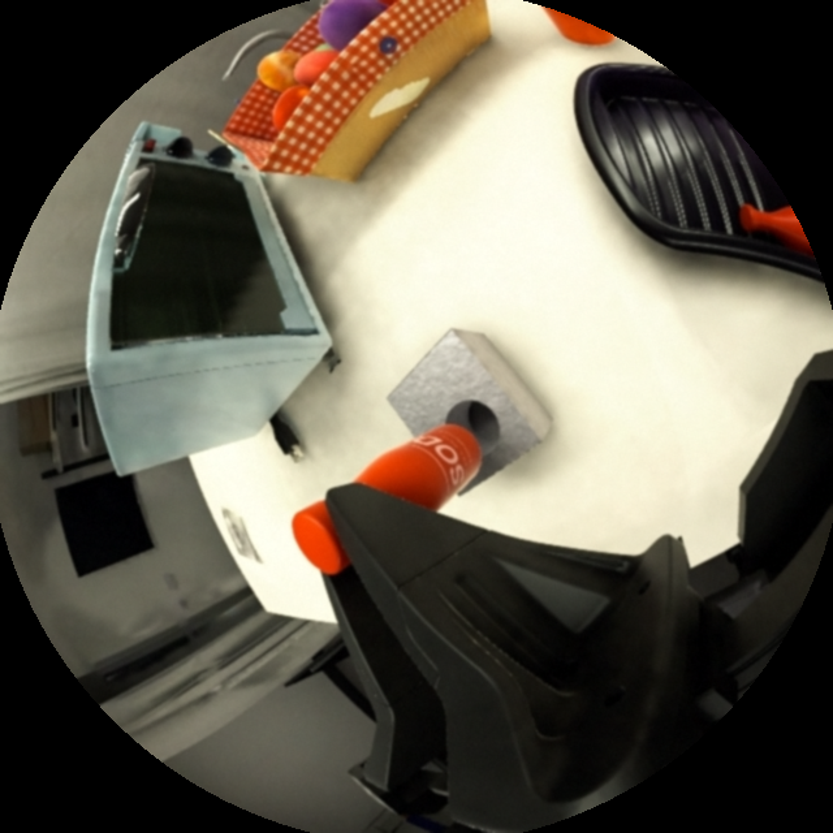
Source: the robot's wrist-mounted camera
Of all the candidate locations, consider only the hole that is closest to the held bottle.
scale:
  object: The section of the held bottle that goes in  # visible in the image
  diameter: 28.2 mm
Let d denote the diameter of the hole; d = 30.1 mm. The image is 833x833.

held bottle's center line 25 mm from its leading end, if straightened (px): (426, 473)
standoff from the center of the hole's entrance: 20 mm
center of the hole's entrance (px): (471, 429)
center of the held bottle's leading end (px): (454, 453)

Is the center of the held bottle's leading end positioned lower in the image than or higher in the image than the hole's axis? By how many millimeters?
6 mm lower

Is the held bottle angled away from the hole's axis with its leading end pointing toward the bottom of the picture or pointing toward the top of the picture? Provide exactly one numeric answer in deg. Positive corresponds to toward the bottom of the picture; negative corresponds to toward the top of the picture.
0

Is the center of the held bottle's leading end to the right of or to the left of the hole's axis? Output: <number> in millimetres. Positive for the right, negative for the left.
0
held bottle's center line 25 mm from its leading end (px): (426, 473)
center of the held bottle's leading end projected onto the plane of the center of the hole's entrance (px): (470, 441)
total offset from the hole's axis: 6 mm
